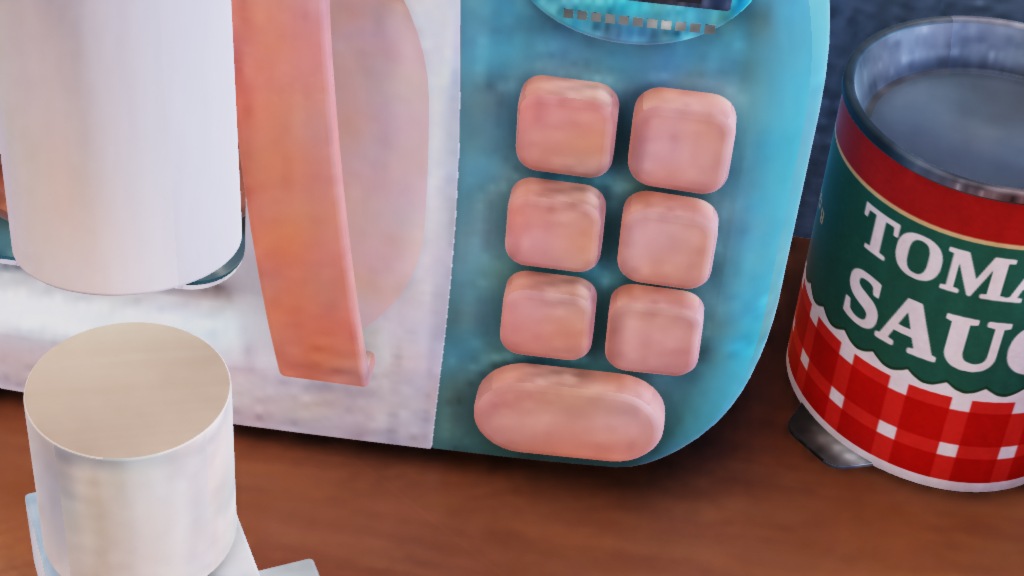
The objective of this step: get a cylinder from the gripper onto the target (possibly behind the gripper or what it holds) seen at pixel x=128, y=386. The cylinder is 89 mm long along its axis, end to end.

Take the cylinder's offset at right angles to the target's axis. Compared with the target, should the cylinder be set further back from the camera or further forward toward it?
Further back

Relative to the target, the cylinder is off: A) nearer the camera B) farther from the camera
A

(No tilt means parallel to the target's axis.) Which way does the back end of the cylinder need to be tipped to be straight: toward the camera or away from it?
The back end needs to be tipped toward the camera.

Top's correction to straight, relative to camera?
10° toward the camera.

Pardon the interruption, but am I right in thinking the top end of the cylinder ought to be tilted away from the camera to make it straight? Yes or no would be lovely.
No

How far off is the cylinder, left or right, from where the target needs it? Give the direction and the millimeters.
2 mm right
